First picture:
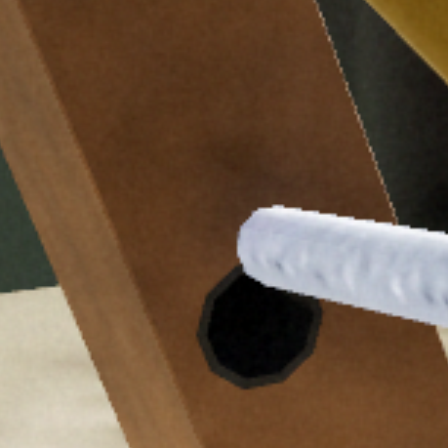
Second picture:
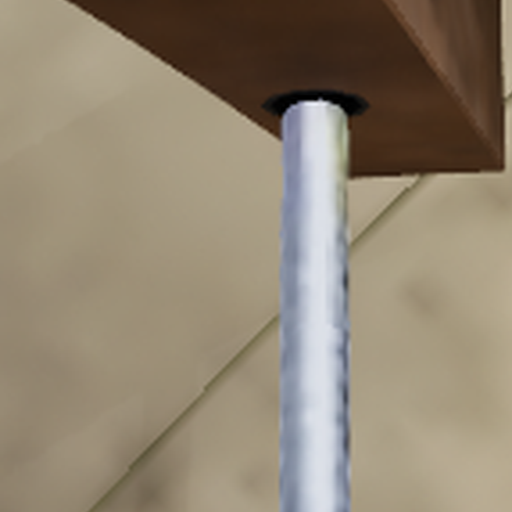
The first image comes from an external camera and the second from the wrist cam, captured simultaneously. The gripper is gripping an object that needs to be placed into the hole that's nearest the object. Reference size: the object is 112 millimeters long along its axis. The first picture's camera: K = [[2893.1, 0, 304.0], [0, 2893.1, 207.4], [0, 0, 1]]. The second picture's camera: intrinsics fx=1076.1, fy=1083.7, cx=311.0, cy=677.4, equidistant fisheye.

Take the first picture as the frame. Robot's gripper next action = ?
Tilt the object's tail end 11° toward the bottom of the picture, pivoting on its leading end. Shift the object 7.6 mm toward the bottom of the picture. Then slide it straight in.
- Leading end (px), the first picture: [269, 245]
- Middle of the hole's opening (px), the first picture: [260, 324]
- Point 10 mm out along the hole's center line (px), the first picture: [309, 360]
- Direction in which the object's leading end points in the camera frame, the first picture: [-0.38, -0.06, 0.92]
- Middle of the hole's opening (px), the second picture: [316, 105]
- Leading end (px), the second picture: [314, 112]
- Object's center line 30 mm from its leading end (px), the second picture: [315, 414]
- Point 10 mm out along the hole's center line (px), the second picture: [316, 198]
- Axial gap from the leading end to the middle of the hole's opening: 3.1 mm
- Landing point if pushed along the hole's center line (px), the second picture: [314, 82]
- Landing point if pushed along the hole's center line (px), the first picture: [254, 235]
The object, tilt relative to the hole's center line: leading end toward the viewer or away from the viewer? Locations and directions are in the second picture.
Away
